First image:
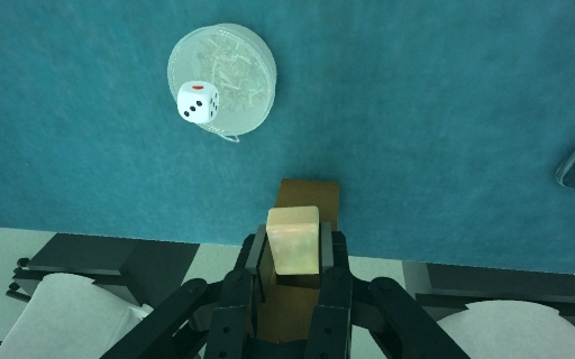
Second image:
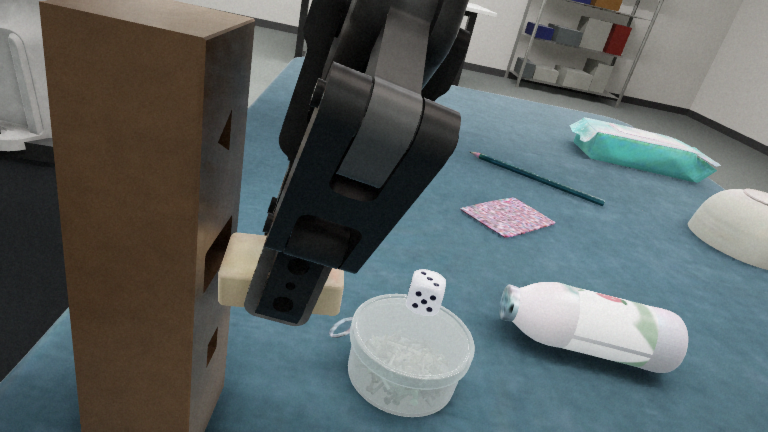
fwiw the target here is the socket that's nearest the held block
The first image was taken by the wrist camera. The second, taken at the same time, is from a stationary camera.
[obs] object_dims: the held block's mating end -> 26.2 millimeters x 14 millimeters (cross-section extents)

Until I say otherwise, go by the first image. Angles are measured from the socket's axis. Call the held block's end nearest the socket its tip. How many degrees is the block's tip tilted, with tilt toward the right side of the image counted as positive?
5.2°
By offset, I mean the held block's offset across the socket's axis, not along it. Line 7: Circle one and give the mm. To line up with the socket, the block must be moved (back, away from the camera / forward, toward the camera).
Forward, toward the camera, 4.6 mm
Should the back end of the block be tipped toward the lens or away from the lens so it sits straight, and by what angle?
Away from the lens, 2.4°
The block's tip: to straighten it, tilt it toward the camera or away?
Toward, by 2.4°.
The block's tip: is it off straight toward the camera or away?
Away, by 2.4°.
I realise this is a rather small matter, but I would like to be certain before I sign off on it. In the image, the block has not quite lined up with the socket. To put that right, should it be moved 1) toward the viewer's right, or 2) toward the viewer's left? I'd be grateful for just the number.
2
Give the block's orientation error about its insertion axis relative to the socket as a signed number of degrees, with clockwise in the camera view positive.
-4.3°
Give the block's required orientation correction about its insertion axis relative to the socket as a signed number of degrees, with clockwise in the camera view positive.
4.3°
